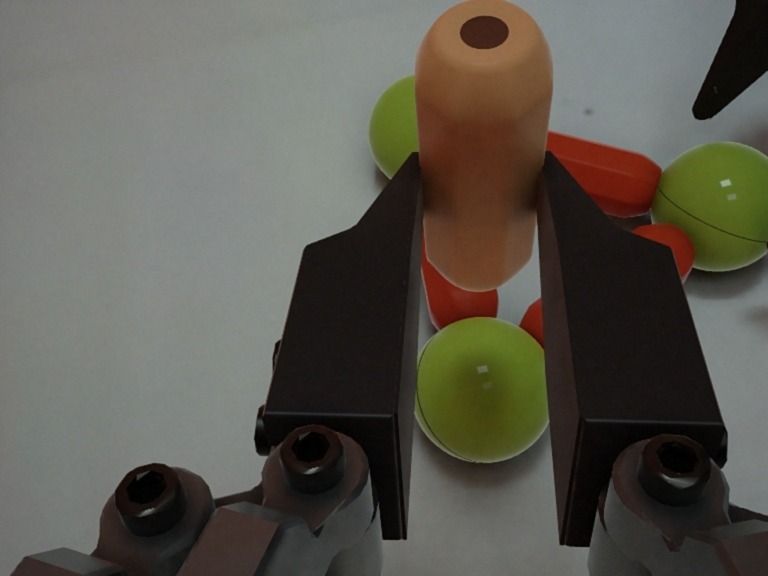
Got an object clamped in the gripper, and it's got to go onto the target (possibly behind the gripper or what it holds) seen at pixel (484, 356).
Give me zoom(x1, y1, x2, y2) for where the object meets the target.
zoom(290, 150, 610, 470)
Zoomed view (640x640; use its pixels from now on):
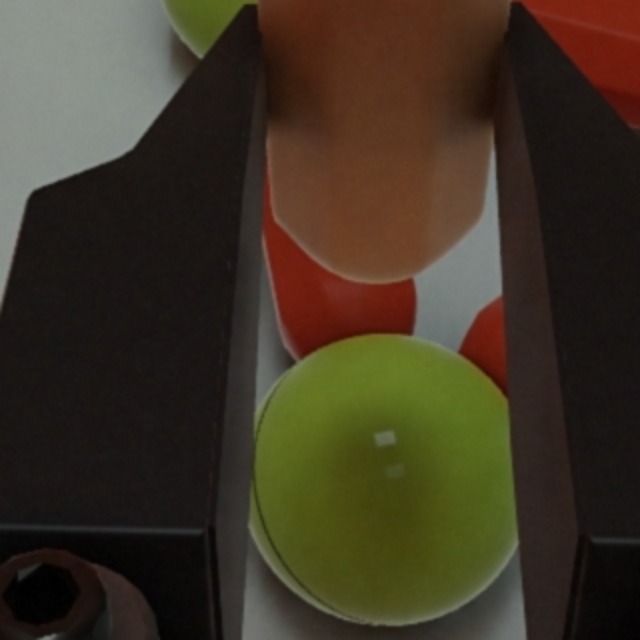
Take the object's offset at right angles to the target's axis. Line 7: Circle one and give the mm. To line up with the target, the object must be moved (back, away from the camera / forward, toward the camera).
Back, away from the camera, 3.7 mm
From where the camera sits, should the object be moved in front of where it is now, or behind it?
behind
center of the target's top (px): (389, 412)
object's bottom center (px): (371, 369)
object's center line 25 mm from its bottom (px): (375, 233)
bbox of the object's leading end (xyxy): [228, 248, 518, 501]
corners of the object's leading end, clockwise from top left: (228, 367), (371, 248), (518, 370), (372, 501)
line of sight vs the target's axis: 27°
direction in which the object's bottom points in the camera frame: [0.08, 0.53, 0.84]
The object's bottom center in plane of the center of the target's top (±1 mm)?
no
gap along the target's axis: 16.3 mm
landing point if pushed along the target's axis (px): (368, 440)
